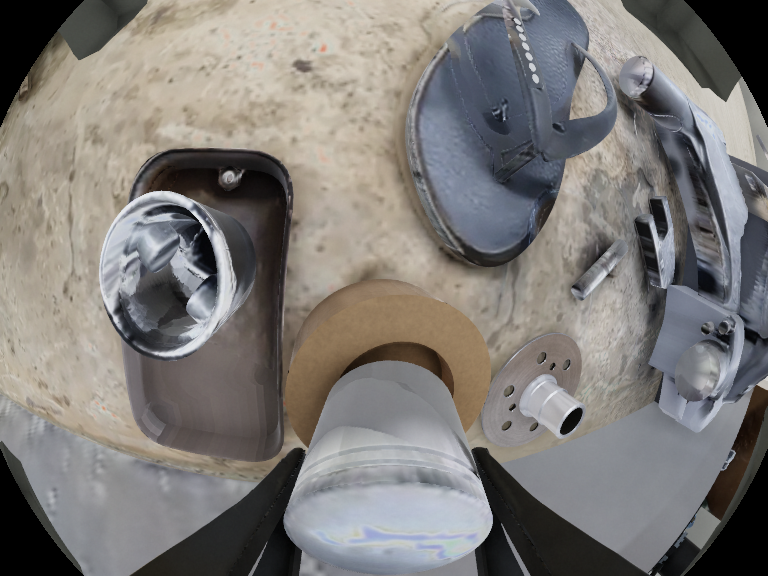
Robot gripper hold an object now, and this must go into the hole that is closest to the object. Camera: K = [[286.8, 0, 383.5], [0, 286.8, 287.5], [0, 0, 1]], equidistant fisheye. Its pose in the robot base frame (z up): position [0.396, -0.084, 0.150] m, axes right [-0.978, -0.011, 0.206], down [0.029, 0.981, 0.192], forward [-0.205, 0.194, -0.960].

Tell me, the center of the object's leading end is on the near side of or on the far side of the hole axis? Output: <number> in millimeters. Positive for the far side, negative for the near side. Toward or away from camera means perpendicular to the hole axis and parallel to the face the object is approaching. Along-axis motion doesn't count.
+1.4

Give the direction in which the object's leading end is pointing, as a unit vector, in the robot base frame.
[-0.21, -0.02, -0.98]

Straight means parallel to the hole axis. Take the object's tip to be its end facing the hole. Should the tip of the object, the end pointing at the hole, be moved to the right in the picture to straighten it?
No

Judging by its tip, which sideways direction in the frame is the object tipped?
Right

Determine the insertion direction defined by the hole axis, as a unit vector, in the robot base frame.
[0.00, 0.00, -1.00]

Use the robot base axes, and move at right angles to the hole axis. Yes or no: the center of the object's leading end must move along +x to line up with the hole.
No
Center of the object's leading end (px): (389, 418)
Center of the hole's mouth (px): (396, 401)
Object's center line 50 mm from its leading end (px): (391, 512)
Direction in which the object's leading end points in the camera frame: [0.01, -0.21, 0.98]
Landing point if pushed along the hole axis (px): (385, 408)
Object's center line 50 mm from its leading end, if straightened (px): (425, 507)
